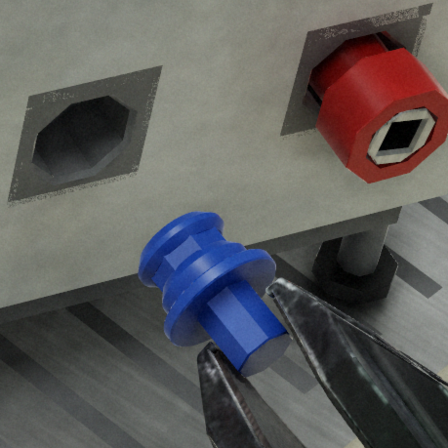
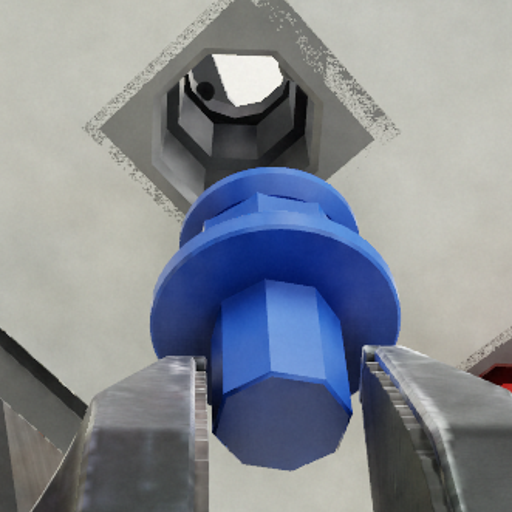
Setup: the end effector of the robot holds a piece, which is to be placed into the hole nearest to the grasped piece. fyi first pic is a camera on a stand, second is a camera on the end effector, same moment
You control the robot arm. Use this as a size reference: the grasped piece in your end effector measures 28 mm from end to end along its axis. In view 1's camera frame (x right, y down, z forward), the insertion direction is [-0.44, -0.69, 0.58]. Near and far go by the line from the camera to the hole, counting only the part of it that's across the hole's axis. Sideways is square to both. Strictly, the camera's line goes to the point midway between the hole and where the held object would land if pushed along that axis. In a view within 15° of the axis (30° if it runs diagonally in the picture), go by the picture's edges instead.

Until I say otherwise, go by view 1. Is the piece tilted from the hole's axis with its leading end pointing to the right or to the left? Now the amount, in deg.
5° left
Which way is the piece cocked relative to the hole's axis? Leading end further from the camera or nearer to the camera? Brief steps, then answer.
If it were straight, the piece would be seen about 55° from end-on
It's seen about 68° from end-on
Its back end leans 68 - 55 = 13° further from the camera, so its leading end points nearer to the camera
=> Nearer
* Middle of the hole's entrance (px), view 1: (83, 138)
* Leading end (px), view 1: (172, 239)
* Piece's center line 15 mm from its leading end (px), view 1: (222, 301)
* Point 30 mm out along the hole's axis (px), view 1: (158, 253)
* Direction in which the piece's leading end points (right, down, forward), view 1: [-0.57, -0.72, 0.39]
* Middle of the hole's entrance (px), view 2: (237, 133)
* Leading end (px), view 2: (267, 232)
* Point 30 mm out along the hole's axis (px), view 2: (236, 222)
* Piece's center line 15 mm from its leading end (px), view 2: (274, 326)
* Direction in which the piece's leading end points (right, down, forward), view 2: [0.01, -0.65, 0.76]
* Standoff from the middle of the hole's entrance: 28.9 mm
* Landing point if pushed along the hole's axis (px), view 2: (263, 145)
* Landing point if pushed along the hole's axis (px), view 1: (100, 129)
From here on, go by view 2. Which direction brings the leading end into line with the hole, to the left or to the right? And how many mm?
3.2 mm left
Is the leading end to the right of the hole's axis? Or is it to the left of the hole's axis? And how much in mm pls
3.2 mm right
